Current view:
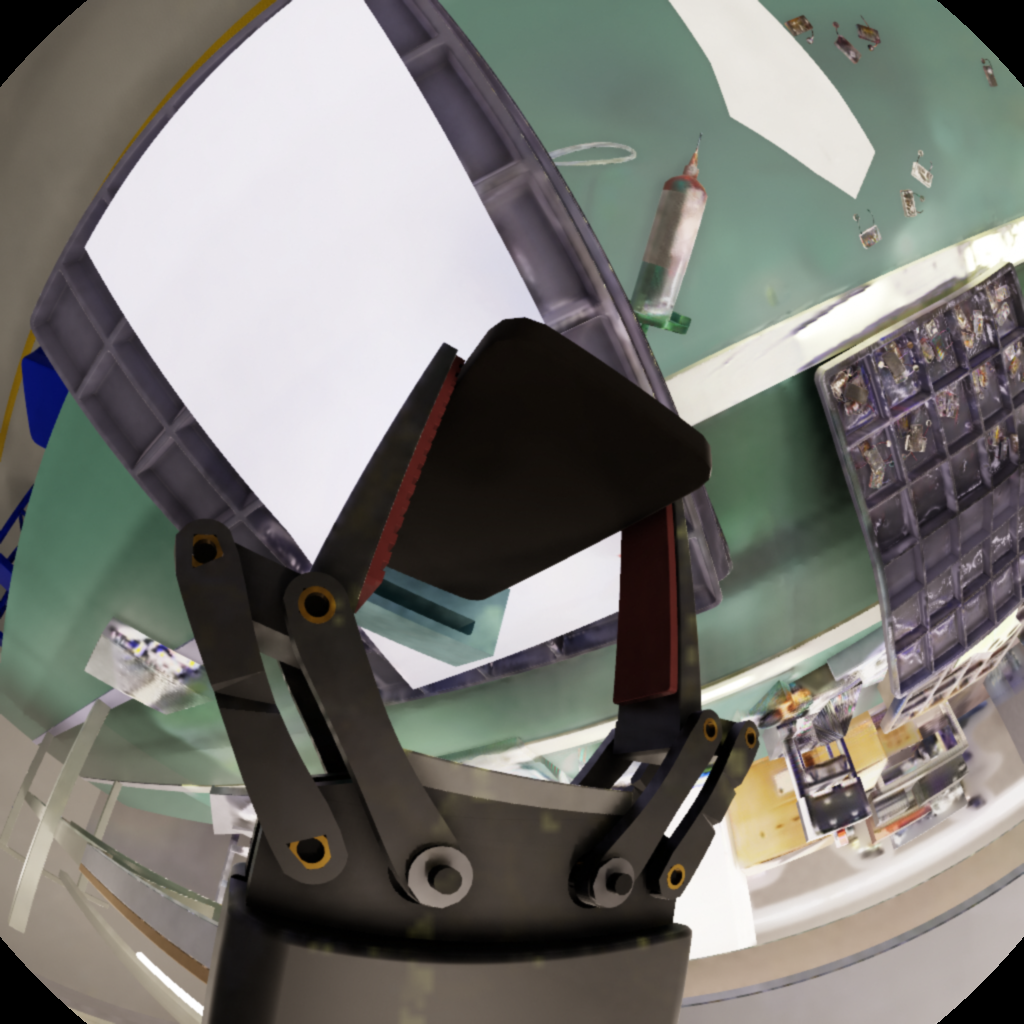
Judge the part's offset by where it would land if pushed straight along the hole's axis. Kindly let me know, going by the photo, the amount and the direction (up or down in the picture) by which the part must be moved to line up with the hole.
Down, 10.8 mm

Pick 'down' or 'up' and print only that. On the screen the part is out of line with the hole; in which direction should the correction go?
down

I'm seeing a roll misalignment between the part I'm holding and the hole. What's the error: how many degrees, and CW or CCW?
3° CCW

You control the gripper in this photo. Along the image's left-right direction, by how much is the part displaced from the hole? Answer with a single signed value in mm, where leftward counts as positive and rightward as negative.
+6.2 mm

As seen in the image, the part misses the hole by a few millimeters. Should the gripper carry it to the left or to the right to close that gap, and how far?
To the right, 6.2 mm
